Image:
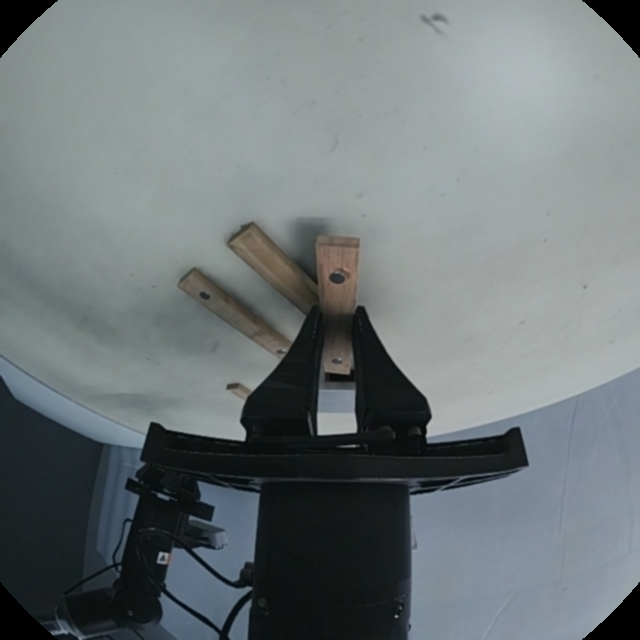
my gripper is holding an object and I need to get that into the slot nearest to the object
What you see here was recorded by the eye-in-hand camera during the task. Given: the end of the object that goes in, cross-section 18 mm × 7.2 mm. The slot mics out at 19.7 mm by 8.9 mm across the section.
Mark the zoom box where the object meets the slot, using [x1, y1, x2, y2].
[280, 300, 380, 400]
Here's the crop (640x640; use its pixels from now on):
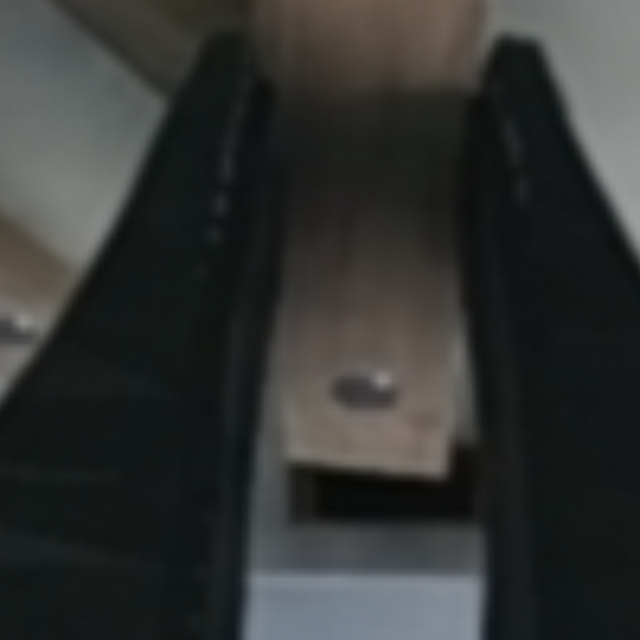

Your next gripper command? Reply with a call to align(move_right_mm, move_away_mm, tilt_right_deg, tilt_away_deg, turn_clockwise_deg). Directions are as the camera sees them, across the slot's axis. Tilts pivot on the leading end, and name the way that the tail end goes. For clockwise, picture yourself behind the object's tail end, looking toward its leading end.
align(3.3, -1.9, 0, 0, -7)

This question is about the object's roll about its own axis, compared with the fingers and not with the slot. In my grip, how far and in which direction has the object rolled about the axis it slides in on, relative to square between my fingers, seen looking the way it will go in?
7° clockwise
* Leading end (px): [368, 440]
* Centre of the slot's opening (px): [396, 484]
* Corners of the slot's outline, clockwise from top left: [310, 447], [483, 449], [484, 520], [308, 518]
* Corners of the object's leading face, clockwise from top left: [292, 403], [452, 420], [445, 478], [283, 460]
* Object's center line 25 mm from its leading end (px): [368, 322]
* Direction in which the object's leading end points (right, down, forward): [0.05, 0.61, 0.79]
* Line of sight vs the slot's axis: 26°
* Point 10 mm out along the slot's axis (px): [398, 443]
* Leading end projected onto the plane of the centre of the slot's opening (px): [367, 467]
